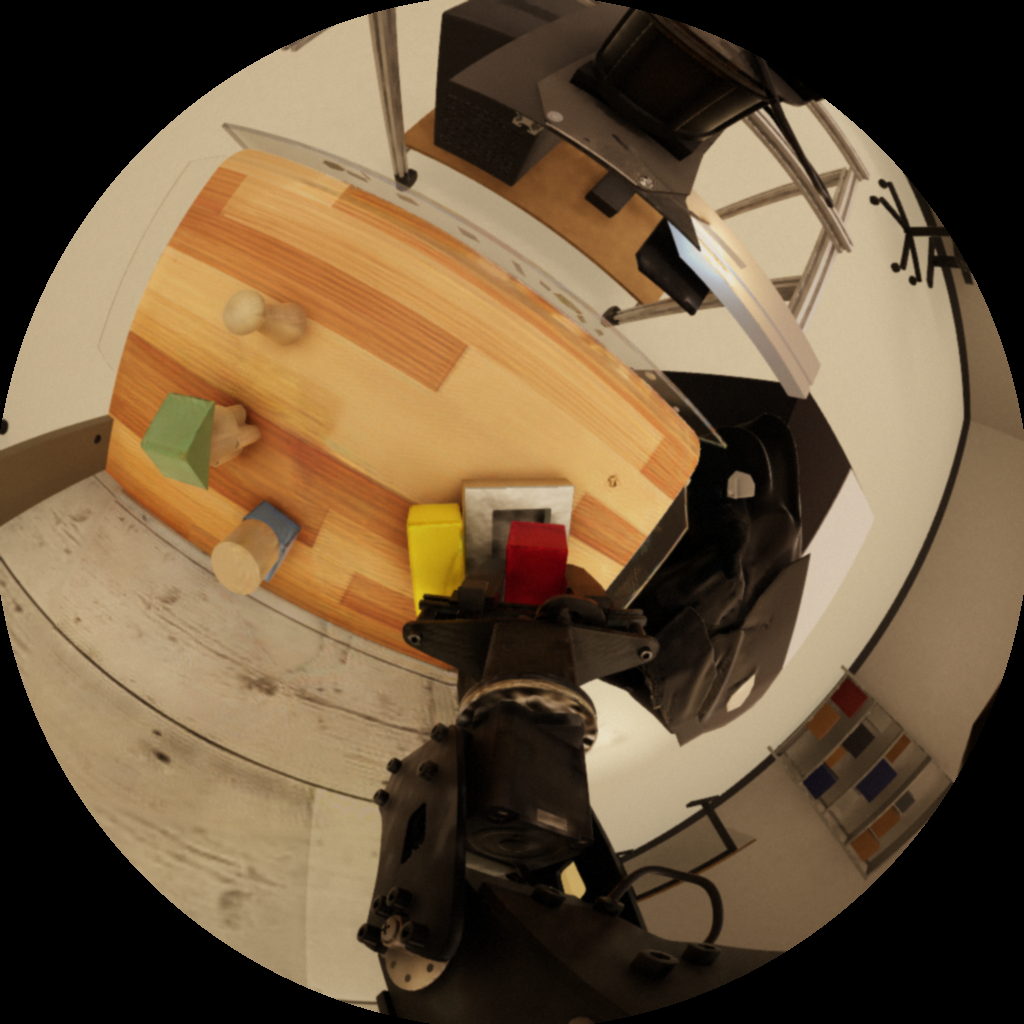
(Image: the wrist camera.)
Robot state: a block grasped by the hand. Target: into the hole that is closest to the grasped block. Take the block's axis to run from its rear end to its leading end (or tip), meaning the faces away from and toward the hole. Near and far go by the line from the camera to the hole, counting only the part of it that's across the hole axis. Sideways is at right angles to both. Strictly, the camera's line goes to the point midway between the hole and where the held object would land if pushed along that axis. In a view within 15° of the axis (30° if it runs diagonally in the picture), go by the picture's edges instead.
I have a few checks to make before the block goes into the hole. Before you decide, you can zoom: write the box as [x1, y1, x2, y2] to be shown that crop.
[460, 480, 630, 650]
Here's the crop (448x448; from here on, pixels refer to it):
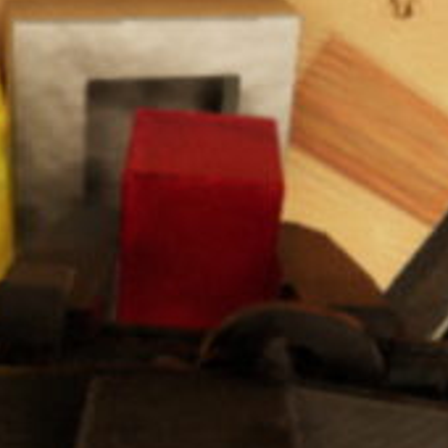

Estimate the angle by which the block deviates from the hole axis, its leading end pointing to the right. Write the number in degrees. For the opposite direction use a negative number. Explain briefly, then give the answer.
Leading end at (194, 239)
20 mm back along its center line: (192, 290)
If it were straight, that would be at (220, 289)
The difference has a component of 25.6 px to the left
At about 5.03 px/mm, that's 25.6 / 5.03 = 5.1 mm
Its rear end leans asin(5.1 / 20) = 15° that way, so its leading end points to the right
=> 15

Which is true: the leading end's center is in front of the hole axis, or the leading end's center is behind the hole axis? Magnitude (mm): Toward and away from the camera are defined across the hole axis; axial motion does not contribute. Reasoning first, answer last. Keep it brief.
Leading end at (194, 239), hole at (157, 213)
Gap along the axis ≈ 9.5 mm
Pushed straight in, it lands at (184, 217)
Its miss has a component of 15.2 px away from the viewer
Scale that way ≈ 3.74 px/mm
Offset = 15.2 / 3.74 = 4.1 mm
=> Behind, 4.1 mm

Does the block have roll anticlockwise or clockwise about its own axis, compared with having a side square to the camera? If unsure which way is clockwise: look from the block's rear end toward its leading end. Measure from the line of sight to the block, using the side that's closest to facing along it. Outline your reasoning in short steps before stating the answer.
Across its leading end, its midline runs from (128, 233) to (261, 244)
Square to the camera, that would run from (128, 235) to (261, 241)
So it's rolled about 2° clockwise
=> Clockwise

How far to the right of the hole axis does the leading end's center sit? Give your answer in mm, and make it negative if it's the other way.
5.1
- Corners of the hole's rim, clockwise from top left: (85, 79), (241, 74), (217, 325), (80, 337)
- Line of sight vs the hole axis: 32°
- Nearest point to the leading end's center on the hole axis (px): (166, 235)
